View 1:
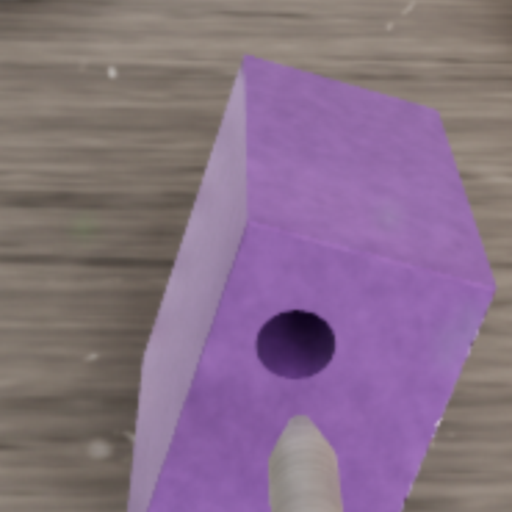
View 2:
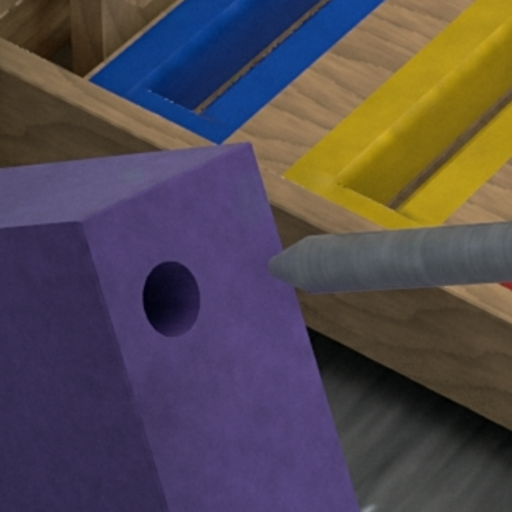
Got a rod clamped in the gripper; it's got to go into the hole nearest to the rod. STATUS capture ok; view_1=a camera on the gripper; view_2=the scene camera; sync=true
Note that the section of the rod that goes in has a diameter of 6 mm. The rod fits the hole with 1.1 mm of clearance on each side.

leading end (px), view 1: (299, 423)
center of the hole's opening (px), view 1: (295, 345)
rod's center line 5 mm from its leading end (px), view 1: (302, 456)
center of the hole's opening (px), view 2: (171, 299)
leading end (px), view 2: (273, 267)
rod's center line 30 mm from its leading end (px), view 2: (480, 253)
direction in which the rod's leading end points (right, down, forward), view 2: [-0.72, 0.06, 0.69]
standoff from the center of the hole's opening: 18.8 mm
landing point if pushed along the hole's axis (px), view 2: (154, 276)
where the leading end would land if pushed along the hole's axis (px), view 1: (292, 316)

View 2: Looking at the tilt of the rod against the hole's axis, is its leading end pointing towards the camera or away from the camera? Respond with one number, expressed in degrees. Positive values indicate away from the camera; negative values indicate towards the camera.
0

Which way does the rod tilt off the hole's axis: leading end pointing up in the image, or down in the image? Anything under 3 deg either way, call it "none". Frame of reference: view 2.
none

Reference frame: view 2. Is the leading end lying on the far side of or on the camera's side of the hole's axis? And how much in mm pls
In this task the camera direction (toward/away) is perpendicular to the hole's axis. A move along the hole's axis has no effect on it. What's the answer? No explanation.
camera's side, 2.2 mm

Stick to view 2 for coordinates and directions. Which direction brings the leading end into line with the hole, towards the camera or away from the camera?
away

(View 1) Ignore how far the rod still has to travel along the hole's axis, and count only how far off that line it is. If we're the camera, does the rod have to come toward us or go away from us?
away from us
